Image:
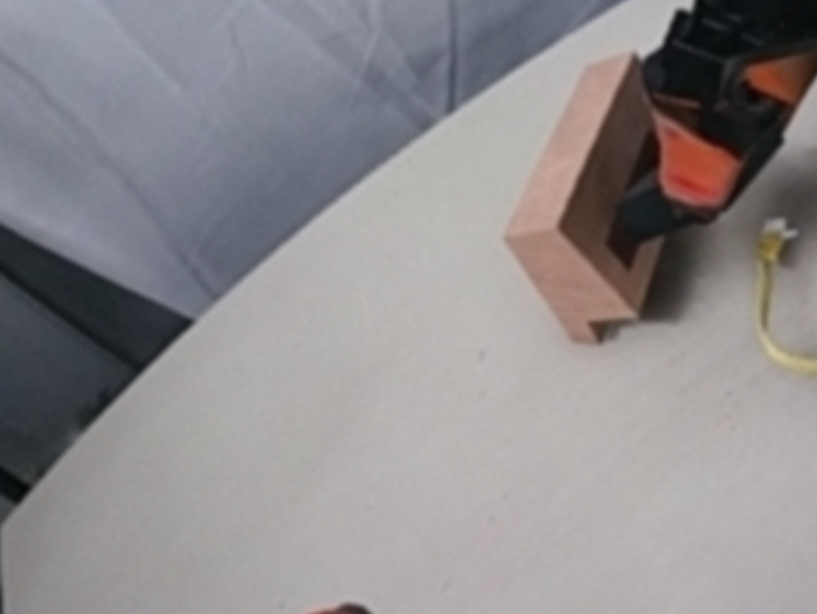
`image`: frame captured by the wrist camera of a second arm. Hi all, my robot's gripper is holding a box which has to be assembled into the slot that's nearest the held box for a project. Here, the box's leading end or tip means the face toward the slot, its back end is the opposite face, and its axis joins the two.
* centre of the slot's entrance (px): [640, 196]
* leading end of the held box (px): [664, 187]
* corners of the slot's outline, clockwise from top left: [649, 126], [670, 155], [629, 272], [604, 243]
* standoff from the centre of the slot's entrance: 15.9 mm
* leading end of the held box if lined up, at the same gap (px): [665, 191]
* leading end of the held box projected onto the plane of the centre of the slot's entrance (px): [639, 192]
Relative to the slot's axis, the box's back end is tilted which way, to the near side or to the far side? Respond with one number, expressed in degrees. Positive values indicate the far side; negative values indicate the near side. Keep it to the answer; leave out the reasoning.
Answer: -5
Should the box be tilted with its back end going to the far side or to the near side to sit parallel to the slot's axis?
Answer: far side
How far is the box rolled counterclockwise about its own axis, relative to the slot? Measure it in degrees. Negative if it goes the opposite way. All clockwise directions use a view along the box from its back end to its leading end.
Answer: -22
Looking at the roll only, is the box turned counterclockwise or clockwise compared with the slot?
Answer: clockwise
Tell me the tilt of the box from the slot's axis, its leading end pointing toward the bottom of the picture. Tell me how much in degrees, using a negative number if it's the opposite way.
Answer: 10
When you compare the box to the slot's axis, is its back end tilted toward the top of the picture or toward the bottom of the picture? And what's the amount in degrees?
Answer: 10 degrees up
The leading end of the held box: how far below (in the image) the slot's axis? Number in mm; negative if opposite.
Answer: -2.2
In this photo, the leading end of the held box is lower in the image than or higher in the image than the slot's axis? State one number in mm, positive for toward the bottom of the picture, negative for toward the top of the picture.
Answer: -2.2
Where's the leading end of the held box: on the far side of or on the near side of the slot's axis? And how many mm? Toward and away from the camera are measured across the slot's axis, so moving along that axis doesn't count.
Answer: Can't tell exactly from this view: probably between 4.0 mm to the near side and 7.0 mm to the far side. I'd look again from closer, or from another side.
